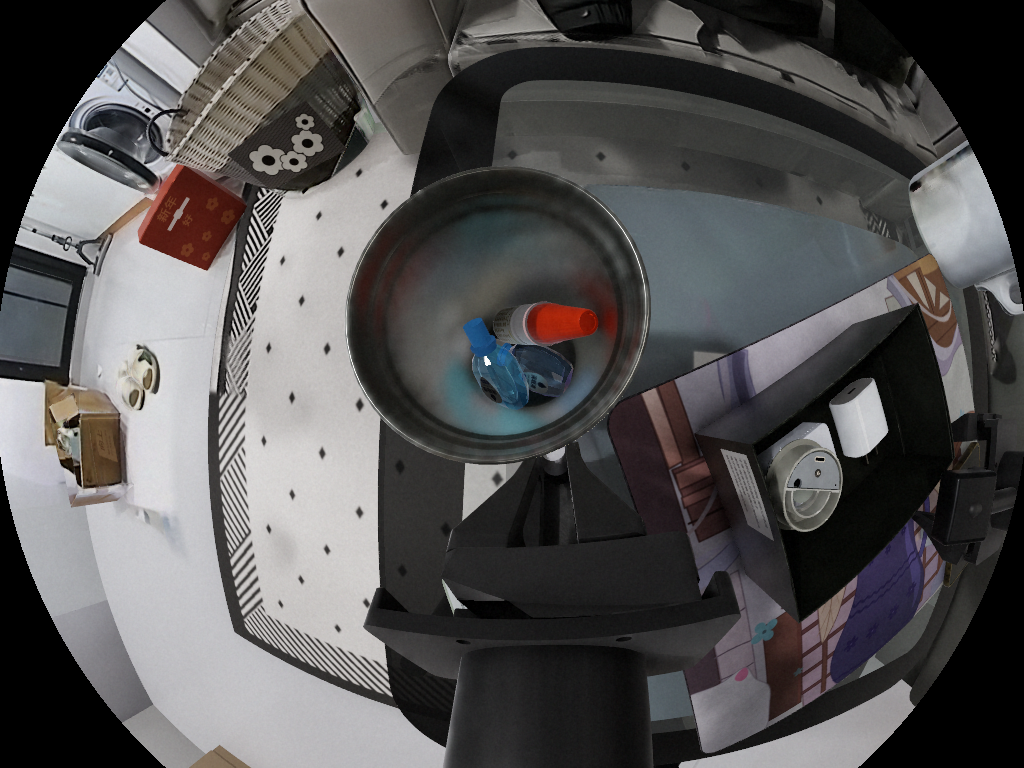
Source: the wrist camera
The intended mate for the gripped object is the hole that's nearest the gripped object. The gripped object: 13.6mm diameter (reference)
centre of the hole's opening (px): [558, 470]
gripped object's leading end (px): [556, 463]
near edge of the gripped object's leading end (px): [558, 475]
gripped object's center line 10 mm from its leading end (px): [554, 454]
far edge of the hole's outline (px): [555, 457]
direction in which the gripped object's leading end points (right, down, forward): [0.21, 0.61, 0.77]
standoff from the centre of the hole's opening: 4.2 mm
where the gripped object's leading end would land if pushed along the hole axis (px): [557, 466]
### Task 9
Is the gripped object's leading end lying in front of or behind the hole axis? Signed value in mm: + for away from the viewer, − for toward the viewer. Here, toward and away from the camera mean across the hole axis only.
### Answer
2.3
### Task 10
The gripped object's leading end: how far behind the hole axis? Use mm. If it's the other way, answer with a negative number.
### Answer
2.3
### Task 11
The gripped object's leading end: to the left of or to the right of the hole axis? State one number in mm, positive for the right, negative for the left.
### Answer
-0.2
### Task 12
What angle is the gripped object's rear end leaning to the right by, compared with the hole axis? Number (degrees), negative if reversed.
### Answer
-1
